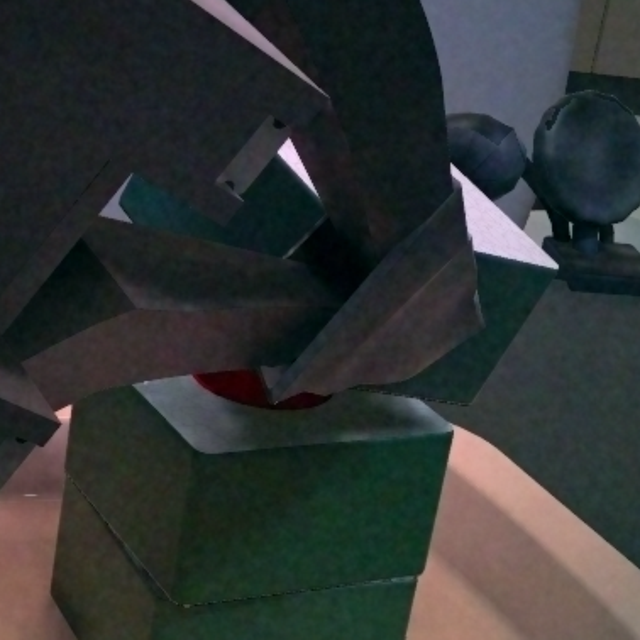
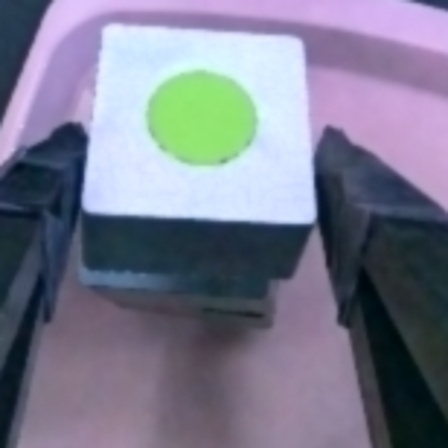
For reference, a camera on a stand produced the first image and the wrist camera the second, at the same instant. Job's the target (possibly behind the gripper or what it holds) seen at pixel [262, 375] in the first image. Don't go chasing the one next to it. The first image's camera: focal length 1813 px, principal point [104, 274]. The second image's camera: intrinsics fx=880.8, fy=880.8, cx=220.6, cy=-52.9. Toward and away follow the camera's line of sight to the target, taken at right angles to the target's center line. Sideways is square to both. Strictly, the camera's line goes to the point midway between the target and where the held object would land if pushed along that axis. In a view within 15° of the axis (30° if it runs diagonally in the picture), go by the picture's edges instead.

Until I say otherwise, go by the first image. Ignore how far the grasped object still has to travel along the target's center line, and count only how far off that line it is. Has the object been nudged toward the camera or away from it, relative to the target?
Toward it
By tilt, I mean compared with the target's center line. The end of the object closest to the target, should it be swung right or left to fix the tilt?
It should be swung right.
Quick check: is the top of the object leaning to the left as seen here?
No.
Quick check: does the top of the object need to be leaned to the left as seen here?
Yes.
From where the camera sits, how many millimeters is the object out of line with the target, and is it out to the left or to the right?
2.0 mm, to the right
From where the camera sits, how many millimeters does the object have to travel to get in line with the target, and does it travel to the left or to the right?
2.0 mm, to the left
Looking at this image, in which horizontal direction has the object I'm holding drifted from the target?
To the right.
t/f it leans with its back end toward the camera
true
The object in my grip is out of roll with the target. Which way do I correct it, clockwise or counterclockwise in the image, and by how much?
Clockwise, by 5°.
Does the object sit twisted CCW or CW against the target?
It sits twisted 5° CCW.
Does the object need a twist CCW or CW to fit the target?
It needs a 5° twist CW.
